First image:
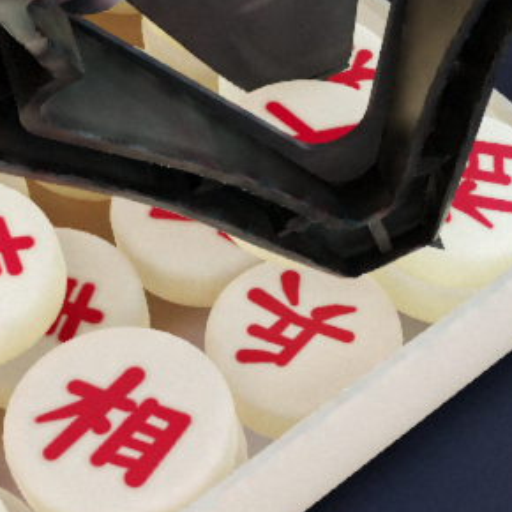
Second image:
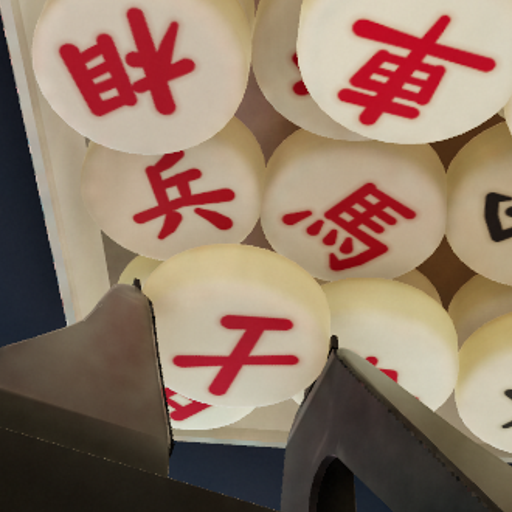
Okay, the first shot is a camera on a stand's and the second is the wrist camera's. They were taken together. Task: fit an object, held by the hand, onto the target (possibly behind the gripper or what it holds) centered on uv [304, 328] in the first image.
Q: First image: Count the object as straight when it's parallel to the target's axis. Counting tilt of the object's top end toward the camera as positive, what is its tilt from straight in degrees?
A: -2°

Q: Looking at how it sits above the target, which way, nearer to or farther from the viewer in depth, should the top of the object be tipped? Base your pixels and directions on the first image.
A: Toward the viewer

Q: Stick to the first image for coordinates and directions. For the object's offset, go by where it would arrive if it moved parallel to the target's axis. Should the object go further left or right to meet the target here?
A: left

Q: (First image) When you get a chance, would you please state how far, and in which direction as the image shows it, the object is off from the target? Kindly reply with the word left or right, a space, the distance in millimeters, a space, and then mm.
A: right 0.7 mm

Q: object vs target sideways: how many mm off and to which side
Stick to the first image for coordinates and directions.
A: 0.7 mm, right

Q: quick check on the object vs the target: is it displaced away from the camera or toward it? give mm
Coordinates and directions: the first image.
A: away from the camera, 13.9 mm

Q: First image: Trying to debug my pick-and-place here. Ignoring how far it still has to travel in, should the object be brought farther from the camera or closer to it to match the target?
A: Closer

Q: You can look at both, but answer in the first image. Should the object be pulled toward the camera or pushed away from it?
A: pulled
